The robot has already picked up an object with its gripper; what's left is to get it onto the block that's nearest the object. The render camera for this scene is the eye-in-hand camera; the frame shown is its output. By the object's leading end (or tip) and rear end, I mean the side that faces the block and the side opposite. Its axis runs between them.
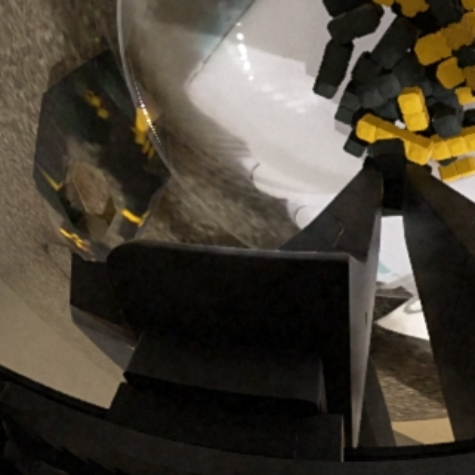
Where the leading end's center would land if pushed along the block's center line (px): (406, 115)

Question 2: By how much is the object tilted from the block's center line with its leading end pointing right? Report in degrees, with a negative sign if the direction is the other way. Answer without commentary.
-15

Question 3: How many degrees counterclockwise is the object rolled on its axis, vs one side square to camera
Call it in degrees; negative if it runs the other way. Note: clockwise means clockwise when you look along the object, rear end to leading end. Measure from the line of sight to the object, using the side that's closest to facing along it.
-2

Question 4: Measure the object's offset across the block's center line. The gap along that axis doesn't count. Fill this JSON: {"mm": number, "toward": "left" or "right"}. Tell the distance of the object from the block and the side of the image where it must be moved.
{"mm": 1.7, "toward": "right"}

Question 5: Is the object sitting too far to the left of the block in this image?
Yes

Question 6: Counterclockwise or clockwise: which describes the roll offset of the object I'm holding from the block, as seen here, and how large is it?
Clockwise, 15°.

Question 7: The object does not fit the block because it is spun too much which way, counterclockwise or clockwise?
clockwise
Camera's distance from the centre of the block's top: 13.8 cm

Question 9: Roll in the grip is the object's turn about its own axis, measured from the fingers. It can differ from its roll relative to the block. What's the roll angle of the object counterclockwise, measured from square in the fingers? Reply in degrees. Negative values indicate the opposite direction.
5
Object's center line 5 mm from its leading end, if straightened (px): (385, 182)
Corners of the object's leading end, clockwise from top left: (371, 139), (404, 137), (404, 199), (376, 201)
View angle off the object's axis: 41°
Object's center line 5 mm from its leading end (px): (390, 183)
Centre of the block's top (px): (412, 114)
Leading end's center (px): (389, 171)
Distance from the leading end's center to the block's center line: 2.0 mm
